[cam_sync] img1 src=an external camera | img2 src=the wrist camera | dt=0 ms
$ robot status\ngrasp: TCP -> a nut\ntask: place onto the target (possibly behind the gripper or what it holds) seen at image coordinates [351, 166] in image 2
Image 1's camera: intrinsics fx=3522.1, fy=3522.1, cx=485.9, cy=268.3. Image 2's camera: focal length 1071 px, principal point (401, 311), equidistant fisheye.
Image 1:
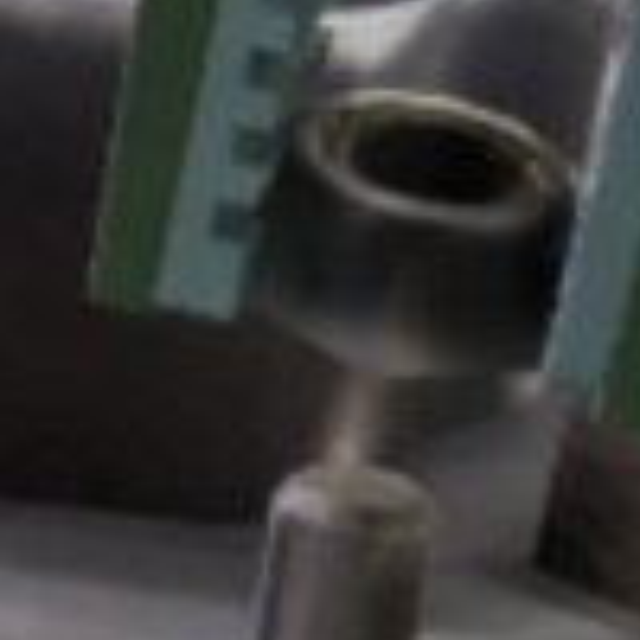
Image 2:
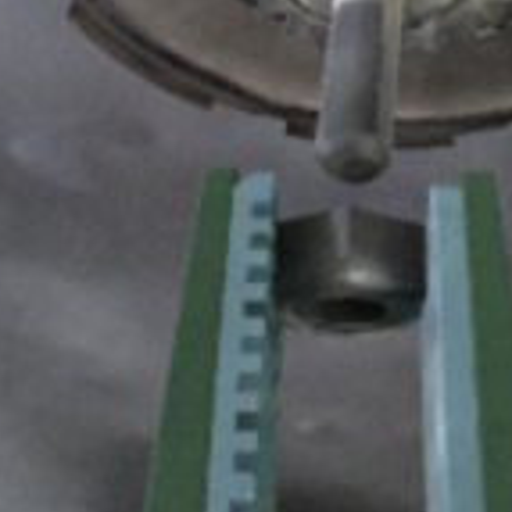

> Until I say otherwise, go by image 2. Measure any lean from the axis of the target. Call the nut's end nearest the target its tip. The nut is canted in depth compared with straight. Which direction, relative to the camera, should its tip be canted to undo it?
Away from the camera
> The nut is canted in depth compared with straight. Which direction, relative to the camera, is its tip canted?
Toward the camera
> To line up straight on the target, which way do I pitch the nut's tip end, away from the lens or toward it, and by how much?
Away from the lens, 11.0°
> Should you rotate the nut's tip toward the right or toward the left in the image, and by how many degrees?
Toward the right, 4.3°
